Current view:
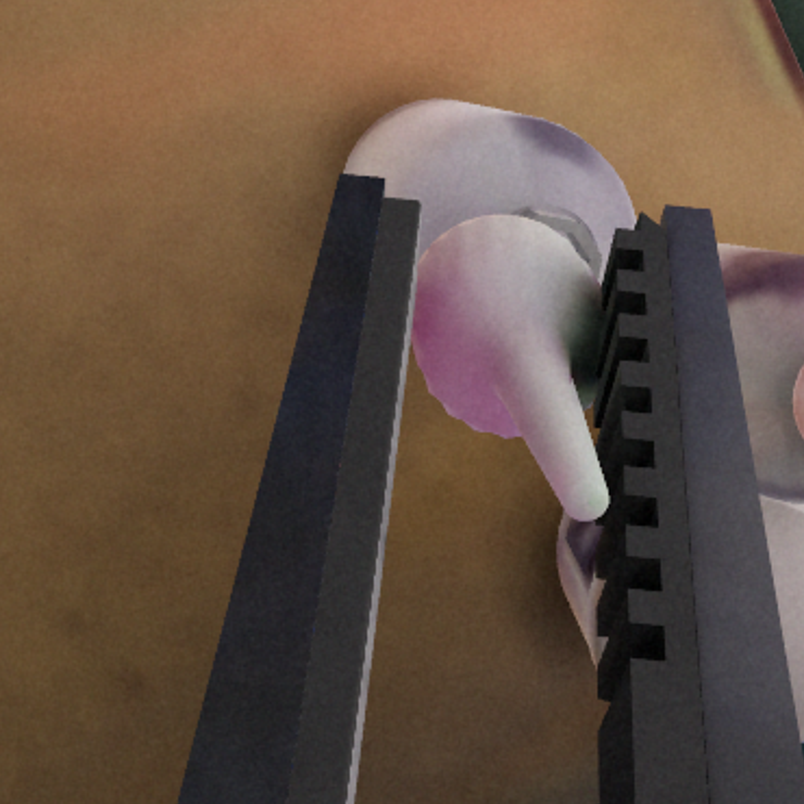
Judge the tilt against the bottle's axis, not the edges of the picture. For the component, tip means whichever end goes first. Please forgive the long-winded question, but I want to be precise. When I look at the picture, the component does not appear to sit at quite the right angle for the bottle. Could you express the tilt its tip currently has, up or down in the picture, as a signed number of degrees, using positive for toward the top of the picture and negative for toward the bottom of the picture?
+9°
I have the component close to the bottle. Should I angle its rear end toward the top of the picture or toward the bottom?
Top
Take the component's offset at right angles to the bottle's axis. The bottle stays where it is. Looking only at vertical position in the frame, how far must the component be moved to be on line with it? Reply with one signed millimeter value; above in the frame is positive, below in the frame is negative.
-1.8 mm
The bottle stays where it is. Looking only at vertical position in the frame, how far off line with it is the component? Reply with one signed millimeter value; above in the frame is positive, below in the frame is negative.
+1.8 mm
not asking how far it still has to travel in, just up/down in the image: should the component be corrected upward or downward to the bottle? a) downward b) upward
a
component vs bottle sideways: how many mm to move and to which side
10.0 mm, right
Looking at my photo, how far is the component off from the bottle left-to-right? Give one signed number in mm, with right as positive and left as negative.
-10.0 mm
